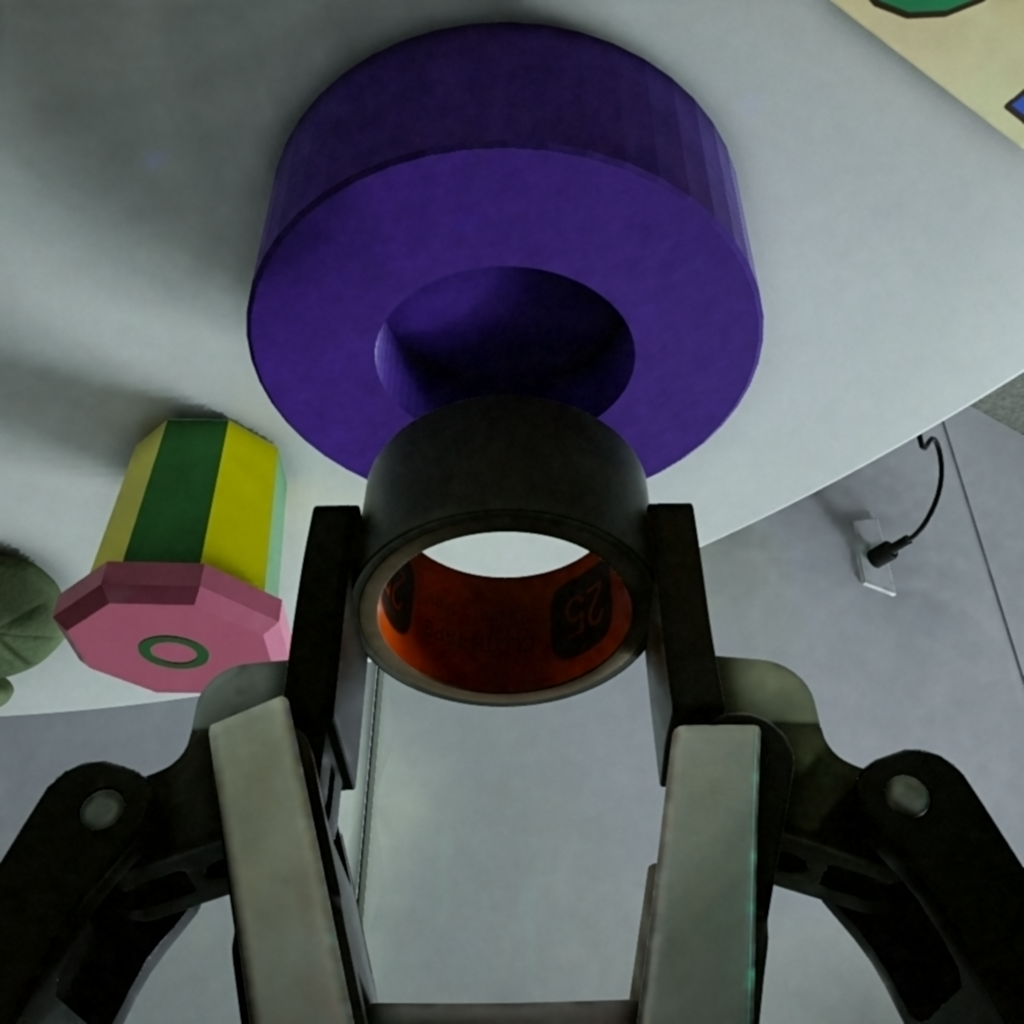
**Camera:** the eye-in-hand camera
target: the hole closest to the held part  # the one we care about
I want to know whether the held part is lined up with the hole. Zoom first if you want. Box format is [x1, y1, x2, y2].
[180, 180, 720, 720]
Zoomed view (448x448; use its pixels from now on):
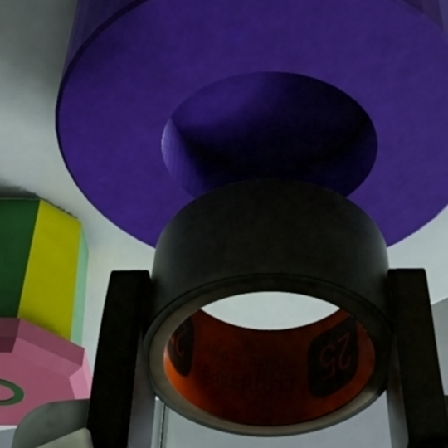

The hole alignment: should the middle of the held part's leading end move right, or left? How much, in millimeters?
Left, 0.4 mm

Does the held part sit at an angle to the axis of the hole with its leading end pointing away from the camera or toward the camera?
Away

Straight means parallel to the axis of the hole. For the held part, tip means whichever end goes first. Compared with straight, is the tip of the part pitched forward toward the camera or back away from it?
The tip is pitched back away from the camera.

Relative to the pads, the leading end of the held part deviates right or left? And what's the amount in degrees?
0 deg

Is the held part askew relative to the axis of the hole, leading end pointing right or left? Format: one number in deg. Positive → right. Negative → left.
0
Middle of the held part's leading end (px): (271, 267)
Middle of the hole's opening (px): (269, 152)
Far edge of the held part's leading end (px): (270, 343)
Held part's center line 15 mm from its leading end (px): (271, 322)
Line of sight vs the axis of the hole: 46 deg
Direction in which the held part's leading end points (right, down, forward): [0.00, -0.70, 0.71]
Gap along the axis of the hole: 31.6 mm
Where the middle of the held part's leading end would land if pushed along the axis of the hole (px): (271, 152)
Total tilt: 10 deg
